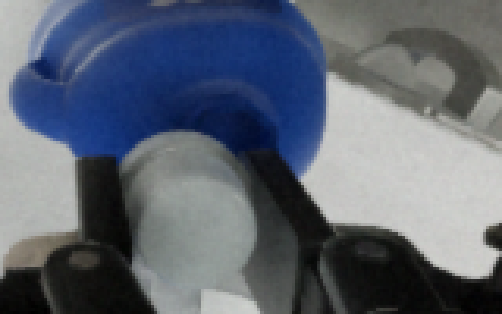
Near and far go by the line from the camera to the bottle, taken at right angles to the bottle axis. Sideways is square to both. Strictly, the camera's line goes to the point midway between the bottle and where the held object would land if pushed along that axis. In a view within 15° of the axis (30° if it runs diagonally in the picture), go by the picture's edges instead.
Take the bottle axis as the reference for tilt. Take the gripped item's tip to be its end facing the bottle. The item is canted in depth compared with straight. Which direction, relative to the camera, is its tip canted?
Away from the camera
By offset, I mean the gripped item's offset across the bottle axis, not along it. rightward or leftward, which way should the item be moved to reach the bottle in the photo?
rightward
